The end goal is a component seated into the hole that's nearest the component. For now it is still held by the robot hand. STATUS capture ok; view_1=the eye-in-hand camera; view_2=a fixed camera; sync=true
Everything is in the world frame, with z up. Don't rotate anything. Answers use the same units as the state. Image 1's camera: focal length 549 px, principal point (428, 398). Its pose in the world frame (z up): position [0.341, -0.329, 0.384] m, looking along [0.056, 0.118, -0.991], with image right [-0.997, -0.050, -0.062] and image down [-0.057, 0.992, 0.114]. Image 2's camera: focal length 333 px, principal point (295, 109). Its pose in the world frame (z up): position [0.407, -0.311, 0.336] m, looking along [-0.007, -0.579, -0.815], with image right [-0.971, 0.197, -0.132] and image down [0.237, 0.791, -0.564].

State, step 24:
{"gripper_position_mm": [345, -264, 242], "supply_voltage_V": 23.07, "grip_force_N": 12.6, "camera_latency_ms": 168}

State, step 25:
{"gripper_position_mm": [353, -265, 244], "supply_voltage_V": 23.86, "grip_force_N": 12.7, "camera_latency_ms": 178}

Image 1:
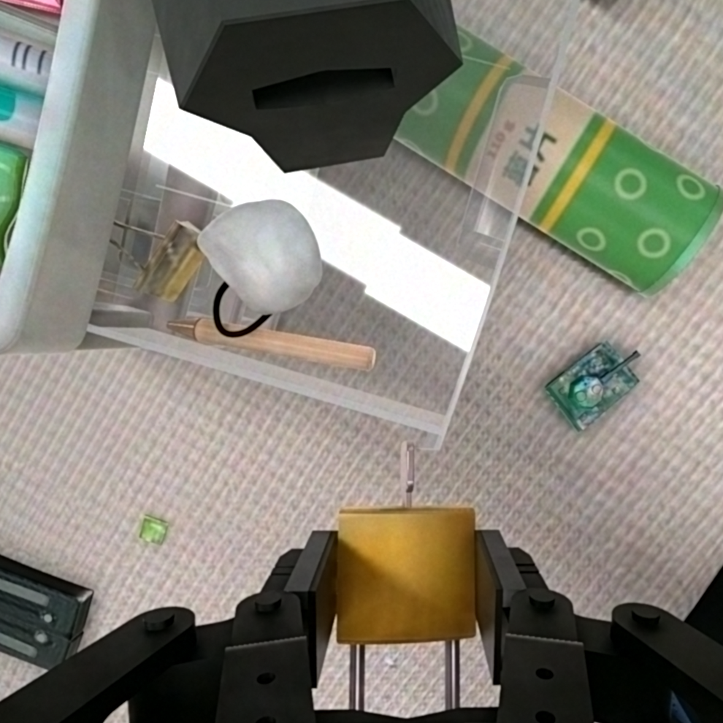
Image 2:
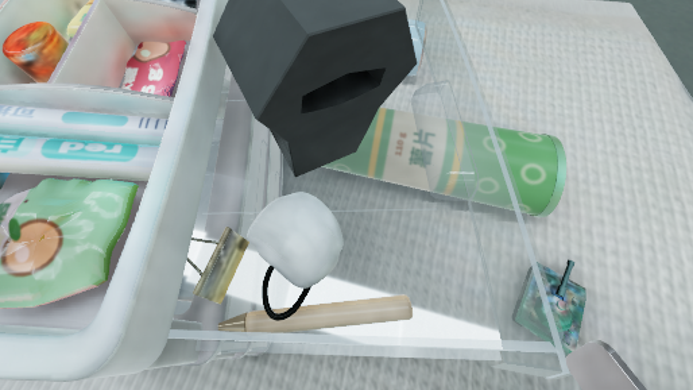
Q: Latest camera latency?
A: 178 ms

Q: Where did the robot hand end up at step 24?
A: [345, -264, 242]

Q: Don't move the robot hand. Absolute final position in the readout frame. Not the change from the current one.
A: [353, -265, 244]

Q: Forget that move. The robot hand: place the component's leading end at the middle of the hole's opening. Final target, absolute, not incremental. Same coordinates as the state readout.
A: [382, -362, 233]
